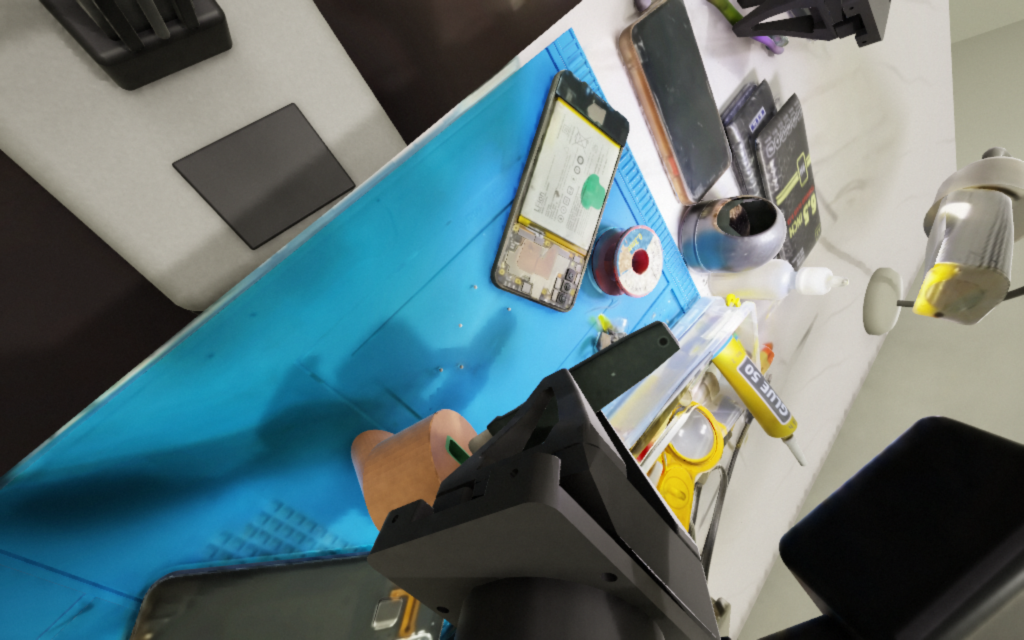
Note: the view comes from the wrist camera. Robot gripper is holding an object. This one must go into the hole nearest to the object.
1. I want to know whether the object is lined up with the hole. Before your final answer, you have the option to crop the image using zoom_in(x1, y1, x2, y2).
zoom_in(440, 340, 660, 560)
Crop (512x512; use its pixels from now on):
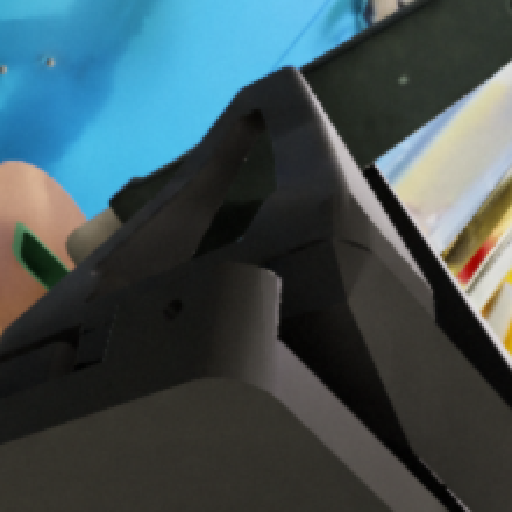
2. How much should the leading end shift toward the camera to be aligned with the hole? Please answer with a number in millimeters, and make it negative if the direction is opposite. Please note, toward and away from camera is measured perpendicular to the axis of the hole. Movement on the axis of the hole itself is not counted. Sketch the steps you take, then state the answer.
Leading end at [84, 277], hole at [57, 278]
Gap along the axis ≈ 3.7 mm
Pushed straight in, it lands at [72, 284]
Its miss has a component of 11.6 px away from the camera
Scale that way ≈ 2.08 px/mm
Offset = 11.6 / 2.08 = 5.6 mm
Final answer: 5.6
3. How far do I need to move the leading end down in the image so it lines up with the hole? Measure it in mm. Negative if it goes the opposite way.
-2.7
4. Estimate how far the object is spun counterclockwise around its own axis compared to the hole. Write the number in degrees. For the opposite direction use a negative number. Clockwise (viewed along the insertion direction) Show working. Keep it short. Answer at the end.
Across its leading end, its midline runs from [61, 246] to [108, 309]
Matched to the hole, that would run from [59, 255] to [109, 299]
So it's rolled about 22° clockwise
Final answer: -22
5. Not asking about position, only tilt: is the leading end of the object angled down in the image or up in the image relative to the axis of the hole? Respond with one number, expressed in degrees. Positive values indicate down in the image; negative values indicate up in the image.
6
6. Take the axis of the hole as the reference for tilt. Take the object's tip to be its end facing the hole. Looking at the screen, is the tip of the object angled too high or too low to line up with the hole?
Too low
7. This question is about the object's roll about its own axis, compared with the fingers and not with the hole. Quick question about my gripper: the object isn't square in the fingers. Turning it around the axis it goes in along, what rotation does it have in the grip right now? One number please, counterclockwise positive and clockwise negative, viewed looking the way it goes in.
-16°
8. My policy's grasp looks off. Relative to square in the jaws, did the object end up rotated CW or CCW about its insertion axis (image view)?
CW
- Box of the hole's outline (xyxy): [19, 227, 91, 328]
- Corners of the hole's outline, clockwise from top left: [24, 227], [91, 295], [89, 328], [19, 259]
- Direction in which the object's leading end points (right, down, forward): [-0.80, 0.57, 0.19]
